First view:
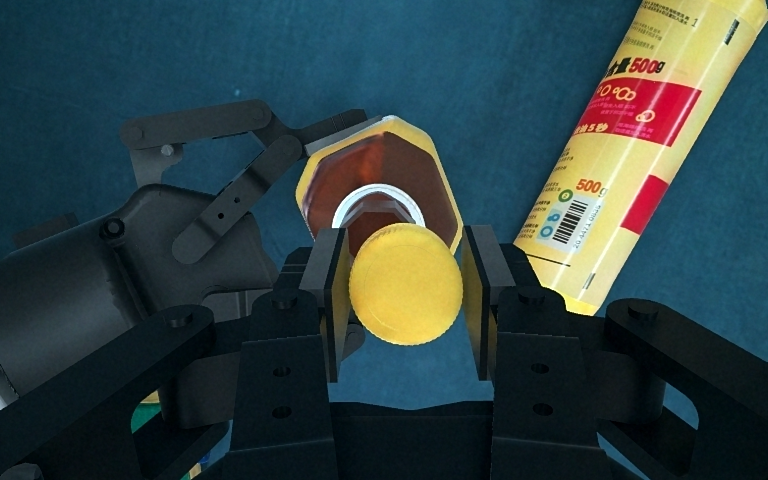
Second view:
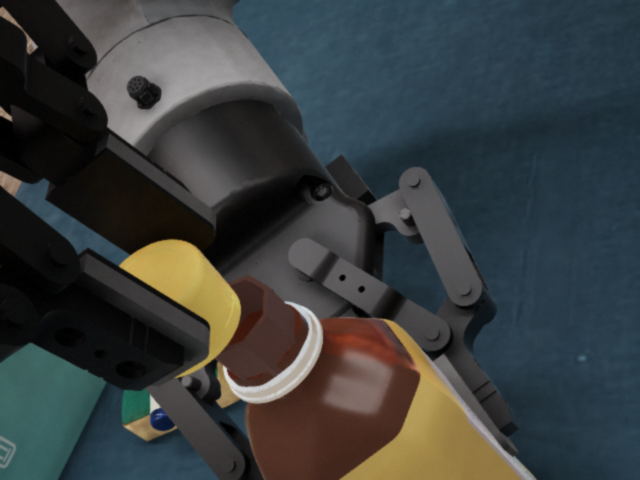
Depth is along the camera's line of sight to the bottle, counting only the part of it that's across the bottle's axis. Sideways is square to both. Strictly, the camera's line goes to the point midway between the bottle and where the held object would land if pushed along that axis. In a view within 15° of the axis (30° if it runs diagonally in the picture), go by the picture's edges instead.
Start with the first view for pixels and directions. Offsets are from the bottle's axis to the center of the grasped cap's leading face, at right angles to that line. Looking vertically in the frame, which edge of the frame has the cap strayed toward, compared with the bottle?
The bottom edge
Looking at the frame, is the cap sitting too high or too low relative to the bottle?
Too low
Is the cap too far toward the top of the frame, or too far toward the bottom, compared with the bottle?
Too far toward the bottom
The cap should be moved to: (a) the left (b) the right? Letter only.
a
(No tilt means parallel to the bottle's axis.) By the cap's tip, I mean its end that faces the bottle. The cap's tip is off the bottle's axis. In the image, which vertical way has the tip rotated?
Down
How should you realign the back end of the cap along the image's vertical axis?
Tilt it down
